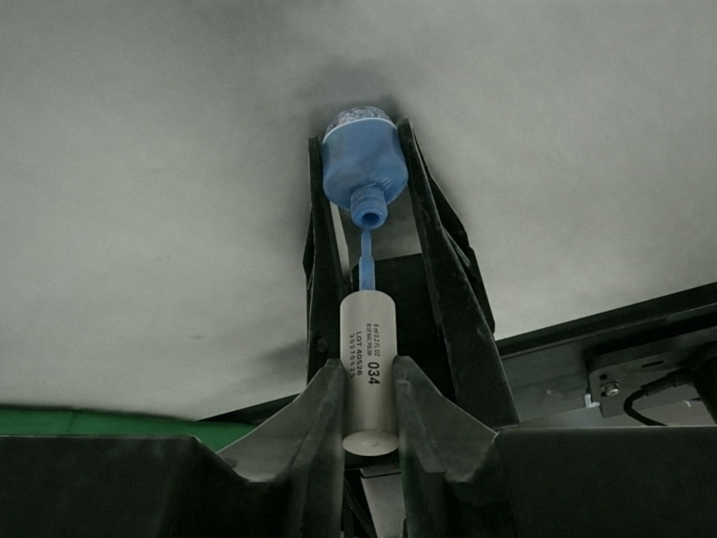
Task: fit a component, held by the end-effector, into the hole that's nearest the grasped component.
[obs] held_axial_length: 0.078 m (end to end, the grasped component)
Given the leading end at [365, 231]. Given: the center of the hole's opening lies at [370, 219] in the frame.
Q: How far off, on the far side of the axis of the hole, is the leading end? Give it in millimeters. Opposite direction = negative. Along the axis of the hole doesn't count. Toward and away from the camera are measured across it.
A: +4.1
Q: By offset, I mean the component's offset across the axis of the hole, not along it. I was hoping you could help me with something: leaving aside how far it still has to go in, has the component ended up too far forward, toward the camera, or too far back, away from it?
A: back
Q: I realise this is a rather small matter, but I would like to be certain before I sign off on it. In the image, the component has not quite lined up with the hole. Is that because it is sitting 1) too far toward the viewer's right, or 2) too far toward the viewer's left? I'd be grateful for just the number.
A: 2
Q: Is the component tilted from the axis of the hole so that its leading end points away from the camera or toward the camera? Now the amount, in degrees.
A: away, 5 degrees
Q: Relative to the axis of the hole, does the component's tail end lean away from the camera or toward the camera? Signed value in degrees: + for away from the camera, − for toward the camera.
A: -5
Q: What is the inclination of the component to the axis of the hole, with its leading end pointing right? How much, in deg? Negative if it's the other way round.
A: +4
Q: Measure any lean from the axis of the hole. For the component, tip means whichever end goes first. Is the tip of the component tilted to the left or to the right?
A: The tip is tilted to the right.
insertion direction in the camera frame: [-0.09, -0.78, 0.62]
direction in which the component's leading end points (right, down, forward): [-0.01, -0.73, 0.68]
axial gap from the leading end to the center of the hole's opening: 1.5 mm
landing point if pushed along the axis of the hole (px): [365, 228]
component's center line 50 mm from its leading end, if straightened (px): [382, 356]
